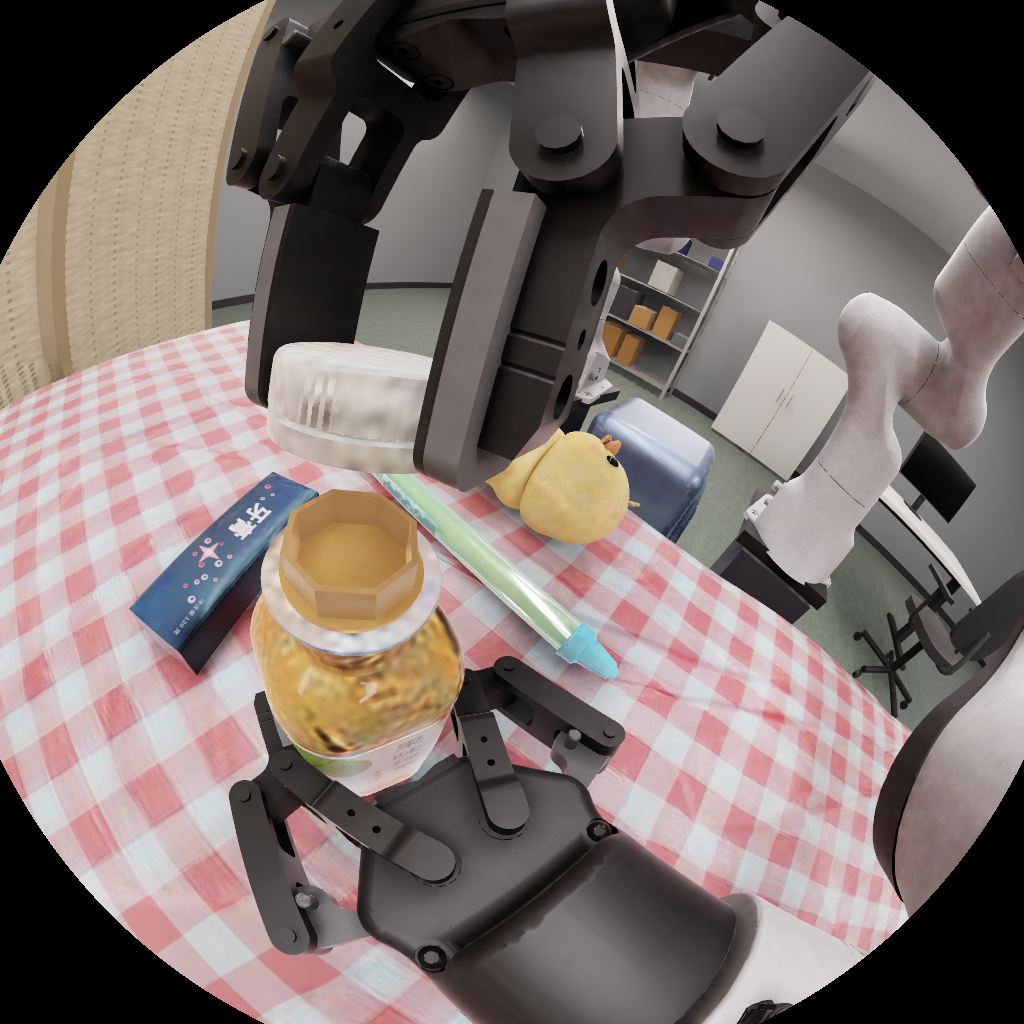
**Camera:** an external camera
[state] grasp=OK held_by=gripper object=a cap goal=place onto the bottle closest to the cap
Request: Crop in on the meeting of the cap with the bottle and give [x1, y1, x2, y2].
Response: [190, 280, 580, 670]
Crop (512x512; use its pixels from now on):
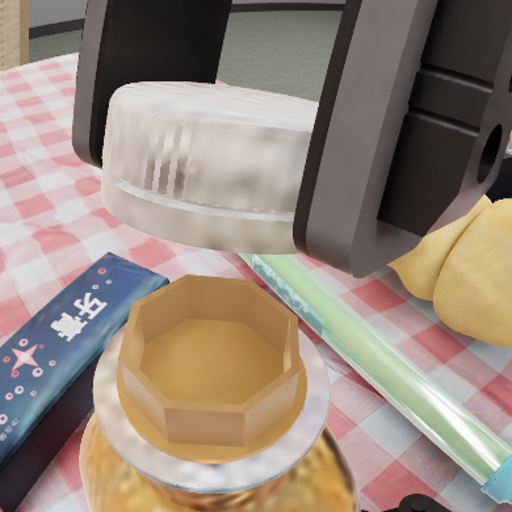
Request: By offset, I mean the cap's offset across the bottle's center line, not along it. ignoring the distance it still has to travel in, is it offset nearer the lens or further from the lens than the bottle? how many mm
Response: further from the lens, 2.6 mm
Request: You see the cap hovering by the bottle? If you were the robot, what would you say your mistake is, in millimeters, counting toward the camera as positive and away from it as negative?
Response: -2.6 mm
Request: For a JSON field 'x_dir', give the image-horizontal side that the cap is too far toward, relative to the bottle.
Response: right
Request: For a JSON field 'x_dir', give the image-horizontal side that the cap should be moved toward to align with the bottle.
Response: left
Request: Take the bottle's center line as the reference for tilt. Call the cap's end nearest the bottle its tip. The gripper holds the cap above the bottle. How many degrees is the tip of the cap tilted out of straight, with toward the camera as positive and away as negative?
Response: +15°
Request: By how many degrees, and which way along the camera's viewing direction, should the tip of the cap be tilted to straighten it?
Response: 15° away from the camera
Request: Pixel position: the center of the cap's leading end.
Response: (234, 200)
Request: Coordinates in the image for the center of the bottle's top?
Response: (211, 335)
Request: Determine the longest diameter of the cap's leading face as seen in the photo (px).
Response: 266
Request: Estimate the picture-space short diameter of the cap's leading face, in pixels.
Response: 85
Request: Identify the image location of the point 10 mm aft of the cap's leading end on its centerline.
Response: (246, 126)
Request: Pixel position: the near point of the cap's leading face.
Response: (235, 254)
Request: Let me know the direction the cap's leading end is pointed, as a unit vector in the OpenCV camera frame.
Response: [-0.26, 0.87, 0.41]
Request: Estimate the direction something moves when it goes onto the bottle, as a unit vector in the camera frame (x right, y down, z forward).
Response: [-0.29, 0.72, 0.63]
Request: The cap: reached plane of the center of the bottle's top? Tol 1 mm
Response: No
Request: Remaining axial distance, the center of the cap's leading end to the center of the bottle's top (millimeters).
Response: 23.2 mm
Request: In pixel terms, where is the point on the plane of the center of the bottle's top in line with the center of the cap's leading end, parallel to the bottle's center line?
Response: (225, 324)
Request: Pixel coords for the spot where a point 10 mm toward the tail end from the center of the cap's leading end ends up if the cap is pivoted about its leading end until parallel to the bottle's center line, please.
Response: (242, 131)
